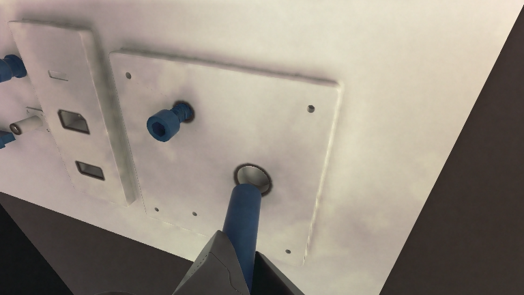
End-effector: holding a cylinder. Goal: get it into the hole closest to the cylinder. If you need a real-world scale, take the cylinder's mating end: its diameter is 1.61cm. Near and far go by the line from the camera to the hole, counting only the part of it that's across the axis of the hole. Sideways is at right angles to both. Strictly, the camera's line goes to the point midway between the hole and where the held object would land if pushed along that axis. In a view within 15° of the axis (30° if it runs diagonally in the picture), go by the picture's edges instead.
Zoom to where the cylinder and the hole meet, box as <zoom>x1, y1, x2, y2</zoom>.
<zoom>140, 140, 290, 290</zoom>
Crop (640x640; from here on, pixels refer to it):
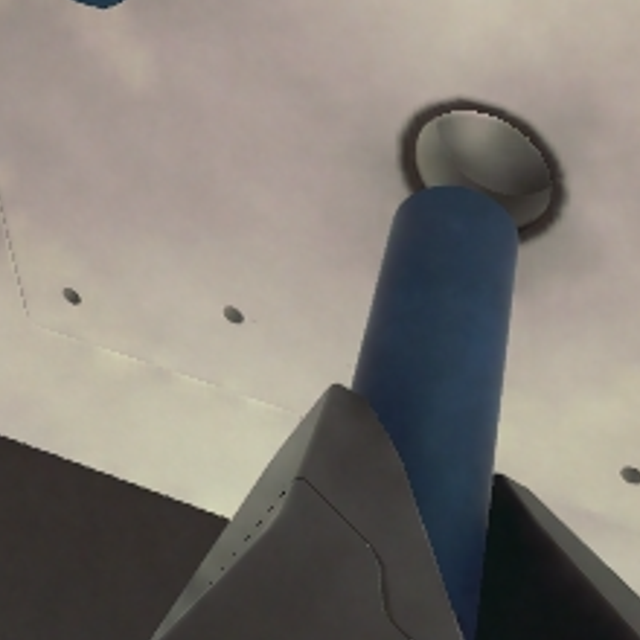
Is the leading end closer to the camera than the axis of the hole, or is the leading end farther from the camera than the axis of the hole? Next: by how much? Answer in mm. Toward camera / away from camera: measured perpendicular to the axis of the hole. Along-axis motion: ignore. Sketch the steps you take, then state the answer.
Leading end at (455, 232), hole at (480, 174)
Gap along the axis ≈ 6.1 mm
Pushed straight in, it lands at (473, 202)
Its miss has a component of 26.8 px farther from the camera
Scale that way ≈ 6.0 px/mm
Offset = 26.8 / 6.0 = 4.5 mm
So: 4.5 mm farther
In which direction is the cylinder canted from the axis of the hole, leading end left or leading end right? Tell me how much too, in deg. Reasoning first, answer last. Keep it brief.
Leading end at (455, 232)
30 mm back along its center line: (416, 447)
If it were straight, that would be at (342, 422)
The difference has a component of 75.8 px right
At about 10.2 px/mm, that's 75.8 / 10.2 = 7.4 mm
Its tail end leans asin(7.4 / 30) = 14° that way, so its leading end points left
So: 14° left
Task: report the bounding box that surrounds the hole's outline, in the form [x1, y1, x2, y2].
[412, 111, 550, 233]
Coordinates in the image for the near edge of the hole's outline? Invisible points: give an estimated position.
(509, 125)
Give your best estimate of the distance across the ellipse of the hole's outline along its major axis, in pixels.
148
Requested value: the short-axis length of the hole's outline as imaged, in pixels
110
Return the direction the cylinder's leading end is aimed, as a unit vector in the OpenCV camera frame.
[0.08, -0.56, 0.83]
